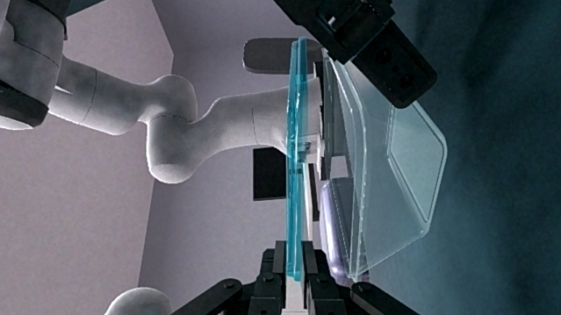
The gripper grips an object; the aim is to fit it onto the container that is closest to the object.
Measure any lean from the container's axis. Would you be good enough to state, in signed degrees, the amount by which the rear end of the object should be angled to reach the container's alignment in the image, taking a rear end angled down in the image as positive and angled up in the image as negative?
+5.6°
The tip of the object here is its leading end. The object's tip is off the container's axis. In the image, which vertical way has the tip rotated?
Down
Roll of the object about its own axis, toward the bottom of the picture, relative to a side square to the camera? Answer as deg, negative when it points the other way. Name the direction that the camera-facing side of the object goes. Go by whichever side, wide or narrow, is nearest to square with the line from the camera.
29.4
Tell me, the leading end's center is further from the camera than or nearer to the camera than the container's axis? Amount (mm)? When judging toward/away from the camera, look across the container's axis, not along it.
Unclear from this view: probably between 19.0 mm nearer and 6.0 mm further. I'd look again from closer, or from another side.
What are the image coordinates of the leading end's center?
[303, 155]
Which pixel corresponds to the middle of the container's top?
[335, 155]
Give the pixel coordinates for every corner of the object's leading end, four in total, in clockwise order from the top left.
[305, 29], [309, 112], [300, 303], [300, 172]
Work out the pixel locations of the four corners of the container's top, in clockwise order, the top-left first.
[323, 39], [358, 125], [349, 291], [325, 168]
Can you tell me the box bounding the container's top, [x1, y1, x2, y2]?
[323, 39, 358, 291]
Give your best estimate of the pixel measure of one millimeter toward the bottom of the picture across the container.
1.5
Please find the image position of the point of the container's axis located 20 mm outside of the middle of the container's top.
[305, 158]
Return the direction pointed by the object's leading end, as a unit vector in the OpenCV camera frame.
[0.99, 0.02, -0.14]
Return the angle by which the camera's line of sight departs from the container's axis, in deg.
83.6 degrees
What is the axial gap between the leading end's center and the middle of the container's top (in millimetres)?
21.3 mm
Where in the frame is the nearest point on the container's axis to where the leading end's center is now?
[303, 158]
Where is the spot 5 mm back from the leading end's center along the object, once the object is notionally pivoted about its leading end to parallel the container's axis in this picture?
[295, 155]
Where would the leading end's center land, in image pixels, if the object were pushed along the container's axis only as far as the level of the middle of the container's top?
[336, 151]
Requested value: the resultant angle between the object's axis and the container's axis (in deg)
5.6 degrees
